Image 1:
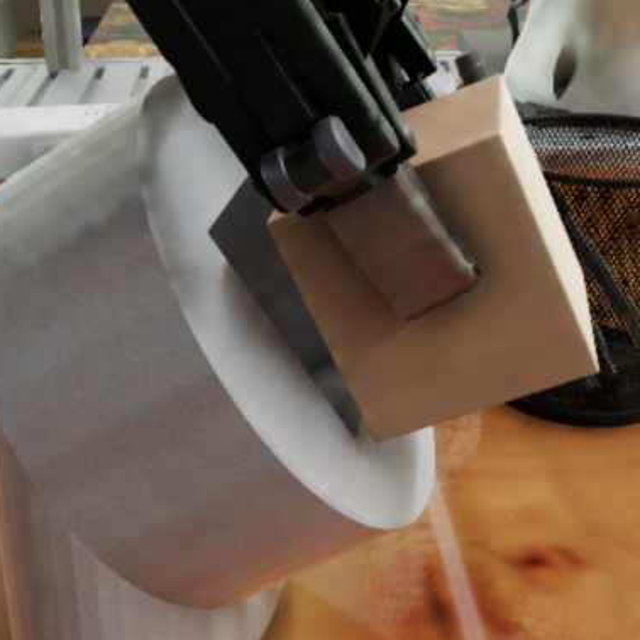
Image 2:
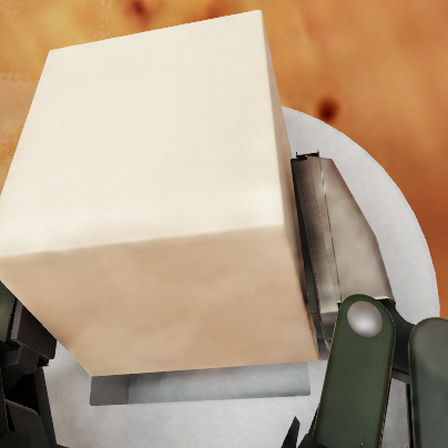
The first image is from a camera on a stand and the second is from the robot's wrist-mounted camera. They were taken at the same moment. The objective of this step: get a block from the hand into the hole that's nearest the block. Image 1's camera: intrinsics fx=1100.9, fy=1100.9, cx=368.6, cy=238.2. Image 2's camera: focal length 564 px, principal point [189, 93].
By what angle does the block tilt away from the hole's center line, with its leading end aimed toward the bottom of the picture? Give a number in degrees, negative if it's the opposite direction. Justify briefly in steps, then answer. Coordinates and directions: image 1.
Leading end at [338, 288]
50 mm back along its center line: [516, 223]
If it were straight, that would be at [502, 198]
The difference has a component of 28.4 px toward the bottom of the picture
At about 3.97 px/mm, that's 28.4 / 3.97 = 7.2 mm
Its rear end leans asin(7.2 / 50) = 8° that way, so its leading end points toward the top of the picture
Answer: -8
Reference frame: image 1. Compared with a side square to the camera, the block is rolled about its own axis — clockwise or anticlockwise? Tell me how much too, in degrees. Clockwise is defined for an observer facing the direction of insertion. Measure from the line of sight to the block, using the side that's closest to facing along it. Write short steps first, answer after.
Across its leading end, its midline runs from [287, 183] to [386, 387]
Square to the camera, that would run from [297, 176] to [379, 401]
So it's rolled about 20° anticlockwise
Answer: anticlockwise, 20°
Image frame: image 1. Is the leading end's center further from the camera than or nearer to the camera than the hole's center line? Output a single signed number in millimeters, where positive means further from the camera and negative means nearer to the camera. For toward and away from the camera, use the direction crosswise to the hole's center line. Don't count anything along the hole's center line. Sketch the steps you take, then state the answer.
Image 1: leading end at [338, 288], hole at [305, 289]
Image 2: leading end at [202, 255], hole at [194, 278]
Let g be the gap along the axis, d the offset away from image 1's camera, and s the offset downward in image 1
s ≈ 4.1 mm
In image 1 it looks 7.7 mm out along the axis: 0.93 g + 0.37 d = 7.7
In image 2 it looks 5.4 mm across the axis (right is positive): -0.66 d + 0.75 s = 5.4
Solving: g = 9.7 mm, d = -3.5 mm
Answer: -3.5
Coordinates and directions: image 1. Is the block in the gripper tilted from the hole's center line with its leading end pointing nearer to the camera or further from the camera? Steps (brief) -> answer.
If it were straight, the block would be seen about 70° from end-on
It's seen about 73° from end-on
Its rear end leans 73 - 70 = 3° further from the camera, so its leading end points nearer to the camera
Answer: nearer
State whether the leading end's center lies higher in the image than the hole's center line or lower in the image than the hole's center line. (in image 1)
lower
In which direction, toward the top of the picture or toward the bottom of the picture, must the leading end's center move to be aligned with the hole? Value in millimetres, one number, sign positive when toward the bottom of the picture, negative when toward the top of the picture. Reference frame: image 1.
-4.1
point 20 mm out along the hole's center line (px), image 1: [367, 255]
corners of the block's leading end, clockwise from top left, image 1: [305, 149], [395, 339], [375, 445], [264, 223]
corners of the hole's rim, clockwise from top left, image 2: [109, 192], [284, 170], [311, 395], [88, 406]
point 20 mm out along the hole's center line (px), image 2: [177, 252]
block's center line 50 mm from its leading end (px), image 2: [151, 141]
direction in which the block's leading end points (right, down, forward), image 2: [0.25, 0.71, 0.66]
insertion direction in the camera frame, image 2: [0.24, 0.60, 0.76]
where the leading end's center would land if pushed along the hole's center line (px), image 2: [209, 267]
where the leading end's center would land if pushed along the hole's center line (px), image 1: [308, 305]
